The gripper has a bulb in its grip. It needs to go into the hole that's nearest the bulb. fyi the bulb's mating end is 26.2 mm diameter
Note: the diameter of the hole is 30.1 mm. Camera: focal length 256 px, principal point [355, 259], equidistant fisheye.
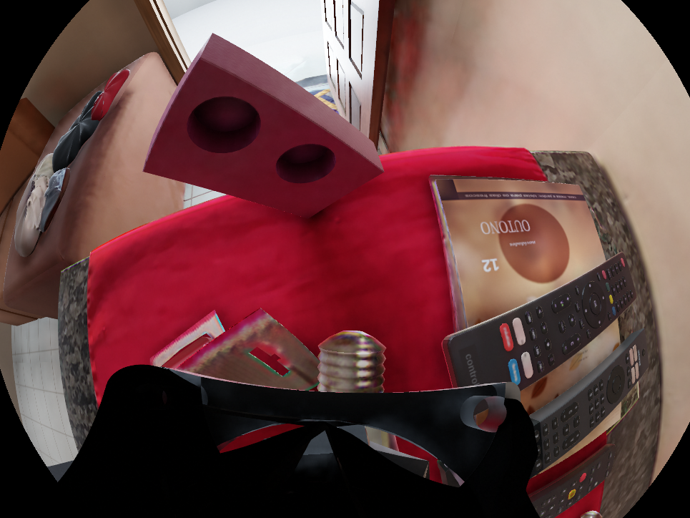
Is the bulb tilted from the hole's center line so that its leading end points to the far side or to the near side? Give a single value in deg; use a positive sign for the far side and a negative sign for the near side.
-7.4
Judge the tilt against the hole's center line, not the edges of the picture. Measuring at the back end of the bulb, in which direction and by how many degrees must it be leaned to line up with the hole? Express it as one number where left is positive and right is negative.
-14.7°
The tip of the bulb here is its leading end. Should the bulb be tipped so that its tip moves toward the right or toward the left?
Its tip should move toward the left.
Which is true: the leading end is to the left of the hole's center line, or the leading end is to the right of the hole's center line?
Right
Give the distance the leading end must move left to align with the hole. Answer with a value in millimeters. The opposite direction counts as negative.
4.9
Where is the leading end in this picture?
[352, 331]
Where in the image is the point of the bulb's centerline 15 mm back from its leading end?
[351, 368]
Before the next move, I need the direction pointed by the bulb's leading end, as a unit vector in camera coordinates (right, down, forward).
[0.03, -0.98, 0.18]
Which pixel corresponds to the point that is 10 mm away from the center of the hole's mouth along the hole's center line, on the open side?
[308, 181]
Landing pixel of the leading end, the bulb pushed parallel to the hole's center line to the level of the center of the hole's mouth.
[315, 163]
